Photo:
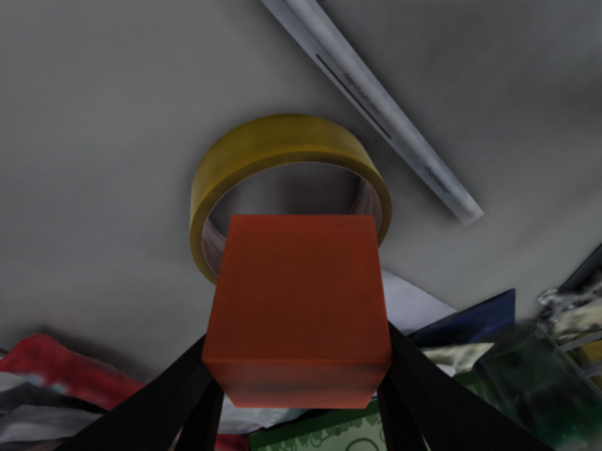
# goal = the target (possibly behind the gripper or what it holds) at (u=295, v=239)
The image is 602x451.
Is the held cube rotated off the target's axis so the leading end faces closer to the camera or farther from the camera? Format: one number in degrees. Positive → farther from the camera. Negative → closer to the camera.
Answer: -6
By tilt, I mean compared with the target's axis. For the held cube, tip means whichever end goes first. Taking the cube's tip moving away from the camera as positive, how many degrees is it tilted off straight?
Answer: -6°
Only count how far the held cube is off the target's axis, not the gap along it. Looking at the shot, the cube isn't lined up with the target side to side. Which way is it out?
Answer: Right
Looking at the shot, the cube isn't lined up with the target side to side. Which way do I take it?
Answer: Left
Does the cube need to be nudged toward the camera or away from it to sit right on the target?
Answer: Away from it
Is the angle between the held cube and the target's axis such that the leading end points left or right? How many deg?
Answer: right, 13°
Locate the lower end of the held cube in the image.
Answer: (302, 255)
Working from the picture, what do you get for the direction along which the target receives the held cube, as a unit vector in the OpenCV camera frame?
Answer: [-0.20, -0.66, 0.73]
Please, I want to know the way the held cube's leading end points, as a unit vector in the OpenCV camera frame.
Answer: [0.01, -0.77, 0.64]
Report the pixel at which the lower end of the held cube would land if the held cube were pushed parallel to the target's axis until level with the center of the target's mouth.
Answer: (296, 233)
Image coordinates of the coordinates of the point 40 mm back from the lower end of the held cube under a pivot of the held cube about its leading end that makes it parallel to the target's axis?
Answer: (329, 348)
